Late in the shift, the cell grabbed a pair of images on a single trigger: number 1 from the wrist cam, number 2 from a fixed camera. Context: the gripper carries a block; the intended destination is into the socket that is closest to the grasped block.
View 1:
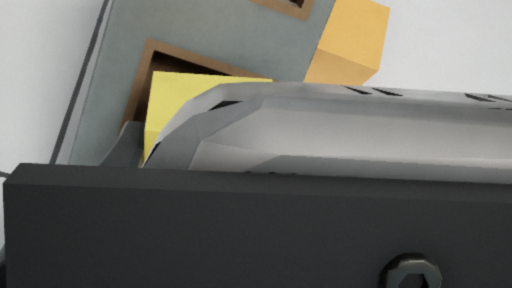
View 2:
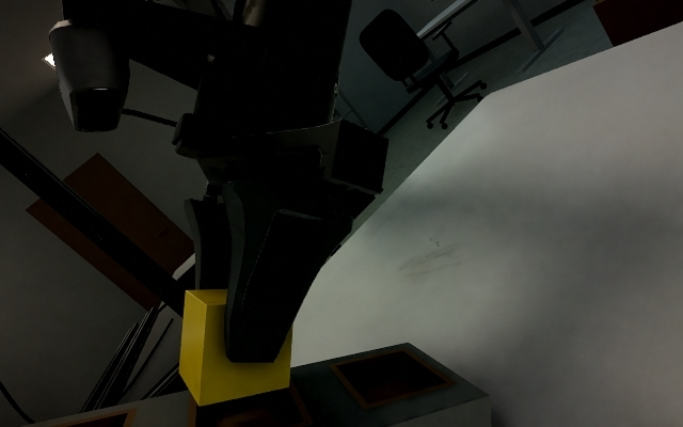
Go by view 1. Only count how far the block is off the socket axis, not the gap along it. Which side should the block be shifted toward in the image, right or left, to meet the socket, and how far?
Left, 5.3 mm
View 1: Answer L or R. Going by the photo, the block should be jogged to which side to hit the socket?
L
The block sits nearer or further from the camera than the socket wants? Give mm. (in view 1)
Nearer, 3.7 mm.
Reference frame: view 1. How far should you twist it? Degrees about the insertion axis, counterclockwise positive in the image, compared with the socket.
-14
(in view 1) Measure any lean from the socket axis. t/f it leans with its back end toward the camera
false
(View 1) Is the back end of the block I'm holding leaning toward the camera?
No.
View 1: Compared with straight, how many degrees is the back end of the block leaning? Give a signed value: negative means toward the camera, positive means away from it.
+8°
